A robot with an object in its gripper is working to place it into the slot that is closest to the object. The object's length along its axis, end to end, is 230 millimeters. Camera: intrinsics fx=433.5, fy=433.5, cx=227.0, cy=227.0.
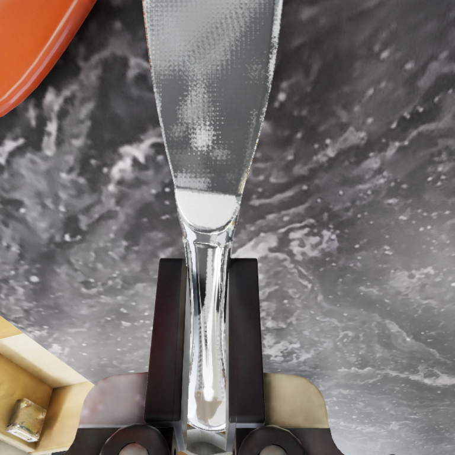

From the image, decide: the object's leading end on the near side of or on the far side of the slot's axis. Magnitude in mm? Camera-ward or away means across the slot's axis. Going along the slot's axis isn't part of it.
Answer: 4.4 mm to the far side
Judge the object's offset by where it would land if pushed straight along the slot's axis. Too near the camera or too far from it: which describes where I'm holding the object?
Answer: Too far from it.
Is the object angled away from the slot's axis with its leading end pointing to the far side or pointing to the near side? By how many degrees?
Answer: 0.2° to the near side
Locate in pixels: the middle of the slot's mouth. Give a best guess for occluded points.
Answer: x=201, y=441
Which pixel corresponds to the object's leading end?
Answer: x=208, y=427
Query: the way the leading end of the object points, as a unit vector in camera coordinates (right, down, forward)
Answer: [-0.02, 0.71, 0.70]
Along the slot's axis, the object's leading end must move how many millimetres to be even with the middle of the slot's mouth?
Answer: 1.4 mm
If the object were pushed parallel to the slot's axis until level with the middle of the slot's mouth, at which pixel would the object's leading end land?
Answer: x=208, y=428
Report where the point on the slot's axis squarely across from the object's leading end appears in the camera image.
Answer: x=201, y=440
